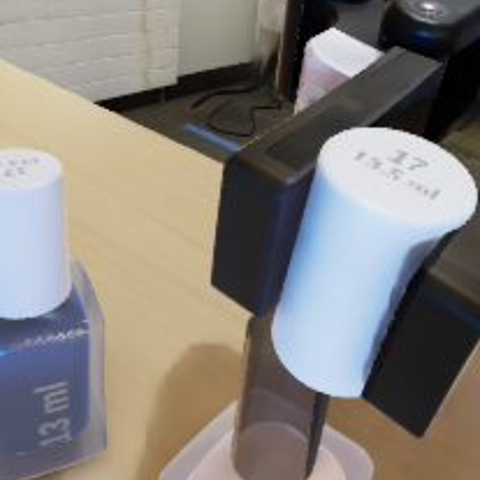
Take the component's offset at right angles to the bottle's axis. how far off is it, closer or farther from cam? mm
closer, 2.4 mm
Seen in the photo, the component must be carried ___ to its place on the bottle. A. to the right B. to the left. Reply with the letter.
B
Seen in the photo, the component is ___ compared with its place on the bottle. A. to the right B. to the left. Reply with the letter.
A
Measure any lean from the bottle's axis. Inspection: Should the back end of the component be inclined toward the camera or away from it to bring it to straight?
The back end should be inclined 9.3° away from the camera.
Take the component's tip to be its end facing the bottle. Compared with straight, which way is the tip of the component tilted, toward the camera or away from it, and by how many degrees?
Away from the camera, 9.3°
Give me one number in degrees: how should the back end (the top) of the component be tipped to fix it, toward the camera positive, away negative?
-9.3°
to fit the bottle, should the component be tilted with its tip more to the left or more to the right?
right
